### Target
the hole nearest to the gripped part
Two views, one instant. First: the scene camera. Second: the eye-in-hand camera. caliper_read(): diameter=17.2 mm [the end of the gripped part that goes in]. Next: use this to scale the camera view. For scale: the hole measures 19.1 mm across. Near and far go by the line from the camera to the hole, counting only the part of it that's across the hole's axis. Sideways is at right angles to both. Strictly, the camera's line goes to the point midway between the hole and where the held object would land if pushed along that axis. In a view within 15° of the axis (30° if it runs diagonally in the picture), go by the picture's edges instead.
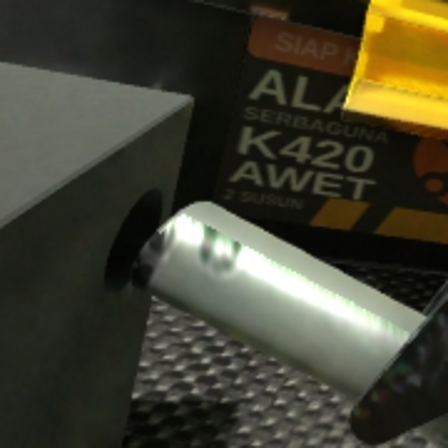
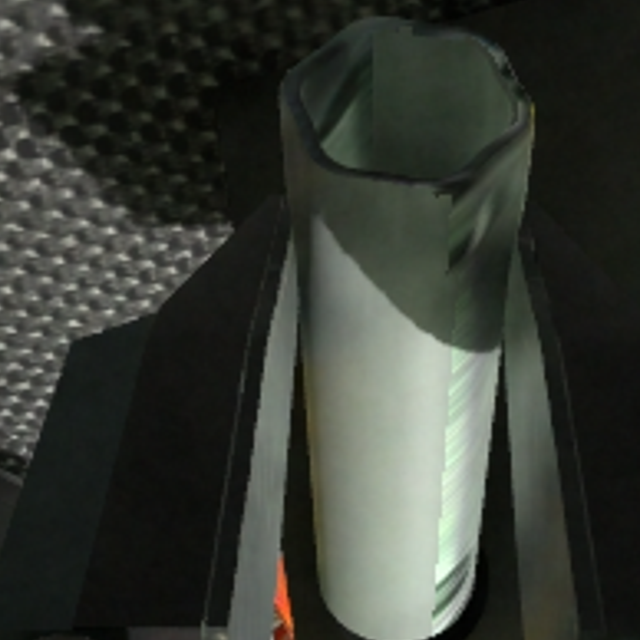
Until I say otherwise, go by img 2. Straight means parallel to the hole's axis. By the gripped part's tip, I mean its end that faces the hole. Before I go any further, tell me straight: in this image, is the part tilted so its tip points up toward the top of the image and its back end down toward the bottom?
No

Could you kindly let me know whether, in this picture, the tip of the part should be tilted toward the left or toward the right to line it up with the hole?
The tip should be tilted toward the right.
